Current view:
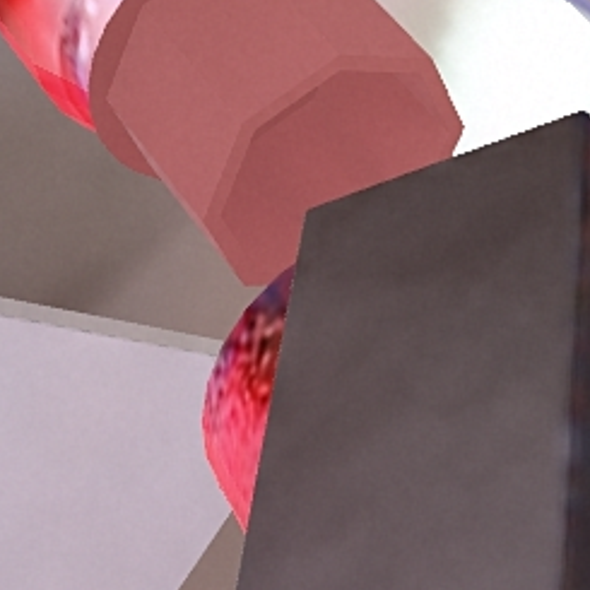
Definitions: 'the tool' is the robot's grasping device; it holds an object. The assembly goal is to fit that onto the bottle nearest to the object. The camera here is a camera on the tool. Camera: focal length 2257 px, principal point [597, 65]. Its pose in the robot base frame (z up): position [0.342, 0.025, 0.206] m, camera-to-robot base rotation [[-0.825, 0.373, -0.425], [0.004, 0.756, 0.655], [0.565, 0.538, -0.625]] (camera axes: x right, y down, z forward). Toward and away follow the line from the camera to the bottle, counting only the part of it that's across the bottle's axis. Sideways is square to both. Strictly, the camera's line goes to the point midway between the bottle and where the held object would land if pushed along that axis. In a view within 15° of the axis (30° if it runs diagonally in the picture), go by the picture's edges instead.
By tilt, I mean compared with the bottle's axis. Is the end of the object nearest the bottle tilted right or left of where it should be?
right
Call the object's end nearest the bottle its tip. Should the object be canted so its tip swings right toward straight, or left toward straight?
Left
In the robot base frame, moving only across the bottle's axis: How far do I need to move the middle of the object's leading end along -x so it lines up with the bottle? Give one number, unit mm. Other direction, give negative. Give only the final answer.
6.5
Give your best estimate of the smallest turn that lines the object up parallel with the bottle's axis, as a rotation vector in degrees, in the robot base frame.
[-9, -7, 0]
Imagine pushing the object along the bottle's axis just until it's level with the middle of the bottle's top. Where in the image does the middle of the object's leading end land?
[270, 232]
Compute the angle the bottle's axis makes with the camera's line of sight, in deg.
48.8
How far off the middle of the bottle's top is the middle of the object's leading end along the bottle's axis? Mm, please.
18.5 mm
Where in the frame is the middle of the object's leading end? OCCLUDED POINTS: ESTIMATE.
[388, 377]
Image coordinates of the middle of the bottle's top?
[338, 173]
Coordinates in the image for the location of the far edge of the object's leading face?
[476, 482]
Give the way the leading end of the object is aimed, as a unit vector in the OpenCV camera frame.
[-0.45, -0.45, 0.77]
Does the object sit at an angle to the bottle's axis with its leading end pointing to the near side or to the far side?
far side
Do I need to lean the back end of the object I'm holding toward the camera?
No.
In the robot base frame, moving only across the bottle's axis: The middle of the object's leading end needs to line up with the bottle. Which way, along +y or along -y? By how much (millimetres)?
3.0 mm -y
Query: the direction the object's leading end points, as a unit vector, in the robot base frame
[-0.13, 0.16, -0.98]
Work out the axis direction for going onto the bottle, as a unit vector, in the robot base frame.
[0.00, 0.00, -1.00]
